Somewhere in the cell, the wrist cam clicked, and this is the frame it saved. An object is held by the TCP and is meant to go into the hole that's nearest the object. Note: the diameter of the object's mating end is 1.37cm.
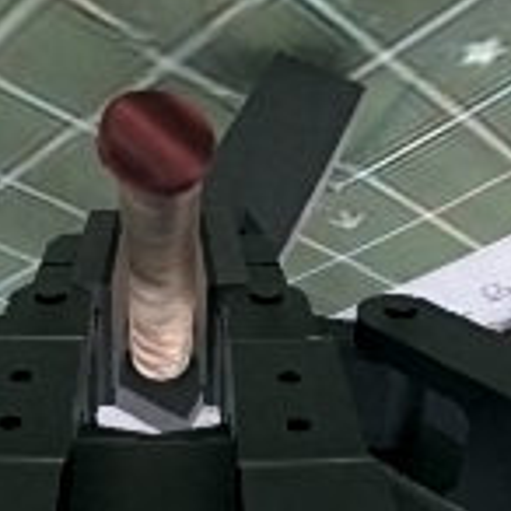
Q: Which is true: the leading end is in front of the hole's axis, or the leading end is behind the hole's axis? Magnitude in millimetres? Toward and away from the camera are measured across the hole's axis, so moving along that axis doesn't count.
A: in front, 5.4 mm
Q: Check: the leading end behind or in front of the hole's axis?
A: in front
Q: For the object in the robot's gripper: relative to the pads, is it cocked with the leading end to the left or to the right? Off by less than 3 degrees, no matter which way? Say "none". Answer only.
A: none
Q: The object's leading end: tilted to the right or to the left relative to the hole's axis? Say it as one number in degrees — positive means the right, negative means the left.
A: 1
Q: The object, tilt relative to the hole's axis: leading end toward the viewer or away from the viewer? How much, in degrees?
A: toward, 3 degrees
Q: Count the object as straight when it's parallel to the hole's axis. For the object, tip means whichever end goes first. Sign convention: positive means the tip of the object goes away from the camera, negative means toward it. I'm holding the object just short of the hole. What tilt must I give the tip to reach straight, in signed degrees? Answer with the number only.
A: 3
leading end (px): (161, 354)
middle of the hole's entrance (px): (160, 347)
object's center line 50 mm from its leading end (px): (160, 242)
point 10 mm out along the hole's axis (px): (161, 331)
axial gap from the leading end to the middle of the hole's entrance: 8.4 mm
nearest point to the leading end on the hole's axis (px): (161, 334)
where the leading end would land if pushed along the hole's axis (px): (160, 367)
